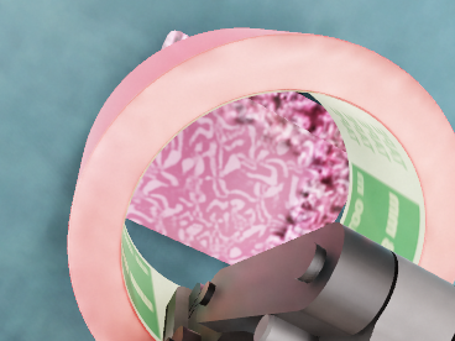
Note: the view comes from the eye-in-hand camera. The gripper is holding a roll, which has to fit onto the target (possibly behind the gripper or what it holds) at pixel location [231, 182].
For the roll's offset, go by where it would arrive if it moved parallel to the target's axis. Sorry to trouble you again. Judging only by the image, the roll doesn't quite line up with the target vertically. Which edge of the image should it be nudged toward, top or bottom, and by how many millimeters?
Bottom, 2.4 mm
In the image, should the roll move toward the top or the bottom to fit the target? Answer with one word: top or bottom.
bottom
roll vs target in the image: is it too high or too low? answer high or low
high
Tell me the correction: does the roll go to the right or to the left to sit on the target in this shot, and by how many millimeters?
To the right, 1.4 millimeters
